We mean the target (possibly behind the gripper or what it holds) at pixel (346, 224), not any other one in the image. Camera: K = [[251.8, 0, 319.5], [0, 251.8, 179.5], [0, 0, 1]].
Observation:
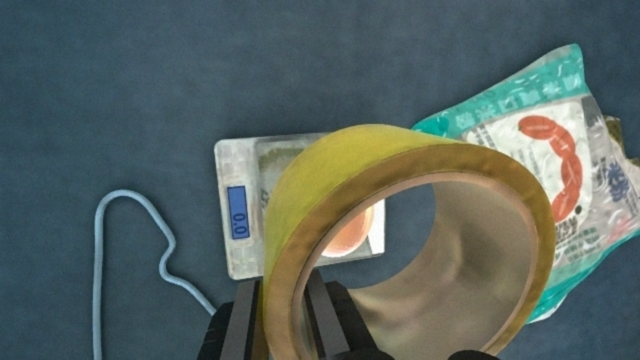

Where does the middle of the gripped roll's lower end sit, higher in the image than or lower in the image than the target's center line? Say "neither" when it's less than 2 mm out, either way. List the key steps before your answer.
Leading end at [364, 224], target at [346, 224]
Gap along the axis ≈ 14.9 mm
Pushed straight on, it lands at [355, 215]
Its miss has a component of 8.2 px up in the image
Scale that way ≈ 1.68 px/mm
Offset = 8.2 / 1.68 = 4.9 mm
So: higher

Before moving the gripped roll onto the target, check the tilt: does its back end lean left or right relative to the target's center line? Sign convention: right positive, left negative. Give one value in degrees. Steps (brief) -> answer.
Leading end at [364, 224]
50 mm back along its center line: [420, 294]
If it were straight, that would be at [421, 273]
The difference has a component of 0.9 px right
At about 2.76 px/mm, that's 0.9 / 2.76 = 0.3 mm
Its back end leans asin(0.3 / 50) = 0° that way
So: 0

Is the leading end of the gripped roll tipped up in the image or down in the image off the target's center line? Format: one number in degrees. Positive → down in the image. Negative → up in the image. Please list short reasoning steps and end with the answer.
Leading end at [364, 224]
50 mm back along its center line: [420, 294]
If it were straight, that would be at [421, 273]
The difference has a component of 22.2 px down in the image
At about 2.81 px/mm, that's 22.2 / 2.81 = 7.9 mm
Its back end leans asin(7.9 / 50) = 9° that way, so its leading end points up in the image
So: -9
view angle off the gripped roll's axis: 35 degrees
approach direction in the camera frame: [-0.20, -0.15, 0.97]
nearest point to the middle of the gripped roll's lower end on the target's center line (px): [354, 233]
